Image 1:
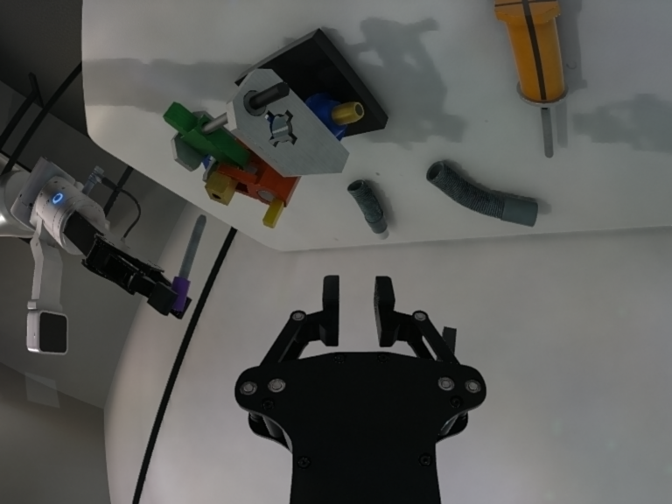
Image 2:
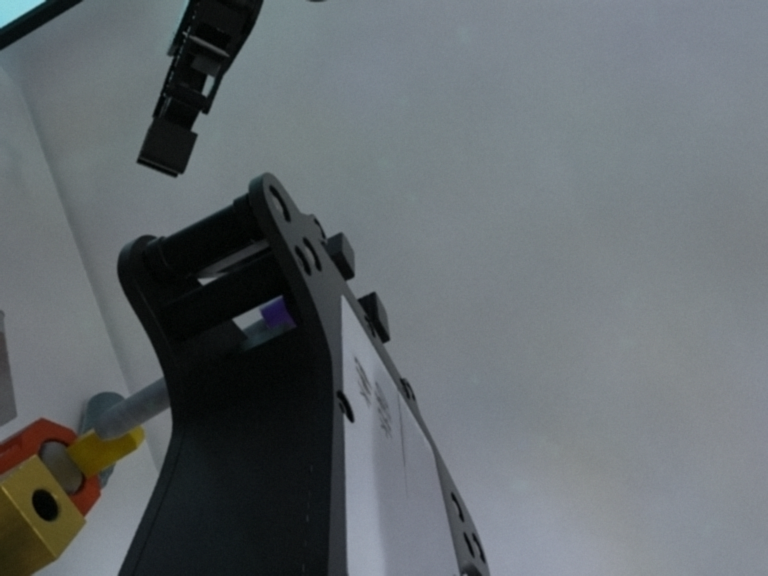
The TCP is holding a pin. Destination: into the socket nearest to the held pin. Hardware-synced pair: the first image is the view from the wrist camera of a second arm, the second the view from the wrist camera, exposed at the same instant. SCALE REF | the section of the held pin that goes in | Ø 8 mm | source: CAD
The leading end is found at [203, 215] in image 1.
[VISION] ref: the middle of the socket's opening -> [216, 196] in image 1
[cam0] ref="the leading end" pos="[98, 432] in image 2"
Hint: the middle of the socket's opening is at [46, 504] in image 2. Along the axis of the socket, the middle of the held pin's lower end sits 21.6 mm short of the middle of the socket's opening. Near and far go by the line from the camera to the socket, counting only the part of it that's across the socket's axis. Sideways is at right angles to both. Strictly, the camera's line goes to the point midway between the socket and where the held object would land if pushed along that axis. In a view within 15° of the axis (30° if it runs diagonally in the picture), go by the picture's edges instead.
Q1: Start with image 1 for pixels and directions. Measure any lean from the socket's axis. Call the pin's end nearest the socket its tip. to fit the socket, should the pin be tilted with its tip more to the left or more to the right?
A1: right
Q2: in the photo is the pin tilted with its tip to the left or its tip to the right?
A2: left
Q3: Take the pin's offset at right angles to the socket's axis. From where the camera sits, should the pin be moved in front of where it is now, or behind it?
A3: behind
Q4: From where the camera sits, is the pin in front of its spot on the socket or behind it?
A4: in front
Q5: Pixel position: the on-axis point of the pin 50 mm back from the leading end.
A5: [183, 276]
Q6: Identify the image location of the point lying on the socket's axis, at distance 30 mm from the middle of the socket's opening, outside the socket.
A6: [200, 228]
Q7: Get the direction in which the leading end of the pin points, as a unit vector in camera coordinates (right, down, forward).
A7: [0.22, -0.94, 0.27]
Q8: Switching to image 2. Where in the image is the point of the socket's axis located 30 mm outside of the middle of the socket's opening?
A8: [143, 445]
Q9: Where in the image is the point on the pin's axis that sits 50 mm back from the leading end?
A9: [264, 333]
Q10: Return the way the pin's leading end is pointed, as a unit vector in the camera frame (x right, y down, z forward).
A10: [-0.85, 0.51, -0.13]
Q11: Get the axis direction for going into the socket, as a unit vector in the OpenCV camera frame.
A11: [-0.85, 0.52, 0.00]
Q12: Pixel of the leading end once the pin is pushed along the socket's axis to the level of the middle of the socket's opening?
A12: [28, 475]
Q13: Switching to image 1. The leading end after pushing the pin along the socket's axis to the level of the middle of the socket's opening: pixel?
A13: [215, 192]
